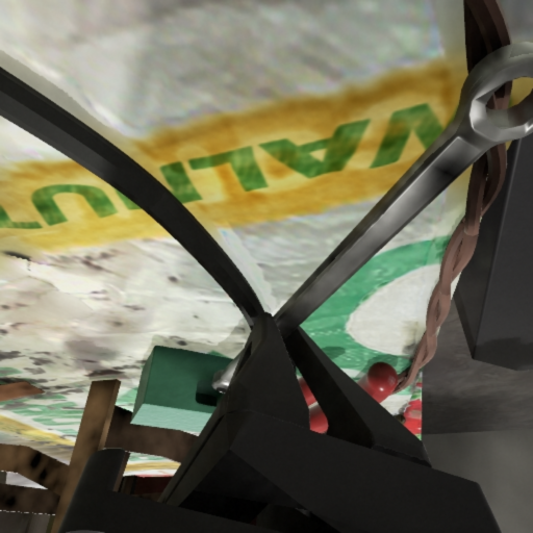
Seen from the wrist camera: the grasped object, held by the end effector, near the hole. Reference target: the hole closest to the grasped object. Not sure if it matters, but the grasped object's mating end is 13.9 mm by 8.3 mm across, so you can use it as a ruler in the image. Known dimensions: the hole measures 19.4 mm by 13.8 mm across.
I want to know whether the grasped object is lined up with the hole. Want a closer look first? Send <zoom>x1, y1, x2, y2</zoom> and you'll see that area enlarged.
<zoom>150, 340, 260, 450</zoom>
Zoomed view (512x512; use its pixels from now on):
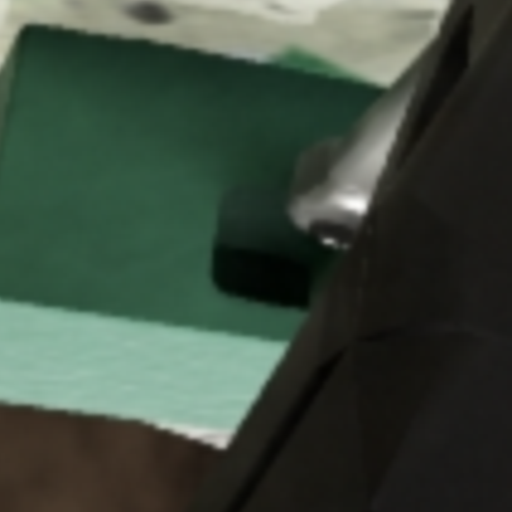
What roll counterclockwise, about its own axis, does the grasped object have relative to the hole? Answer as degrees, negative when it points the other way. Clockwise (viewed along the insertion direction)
-10
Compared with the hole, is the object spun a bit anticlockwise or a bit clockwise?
clockwise
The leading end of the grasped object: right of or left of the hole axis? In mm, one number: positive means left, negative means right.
-3.5
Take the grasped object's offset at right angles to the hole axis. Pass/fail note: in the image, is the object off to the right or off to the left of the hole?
Off to the right
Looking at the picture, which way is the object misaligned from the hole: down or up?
Up
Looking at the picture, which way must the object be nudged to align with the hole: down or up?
Down
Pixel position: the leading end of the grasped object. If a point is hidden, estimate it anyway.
[330, 214]
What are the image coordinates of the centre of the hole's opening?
[294, 248]
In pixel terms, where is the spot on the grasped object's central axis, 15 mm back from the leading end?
[373, 171]
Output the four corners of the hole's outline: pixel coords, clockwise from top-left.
[222, 176], [375, 204], [366, 320], [206, 295]
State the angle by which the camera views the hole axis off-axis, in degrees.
24 degrees
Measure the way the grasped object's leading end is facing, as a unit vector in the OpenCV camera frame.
[-0.41, 0.54, 0.73]
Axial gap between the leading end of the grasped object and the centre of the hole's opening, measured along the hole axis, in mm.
2.6 mm
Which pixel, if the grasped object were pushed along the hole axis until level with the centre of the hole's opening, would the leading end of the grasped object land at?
[324, 221]
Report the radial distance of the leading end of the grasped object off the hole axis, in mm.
5.0 mm
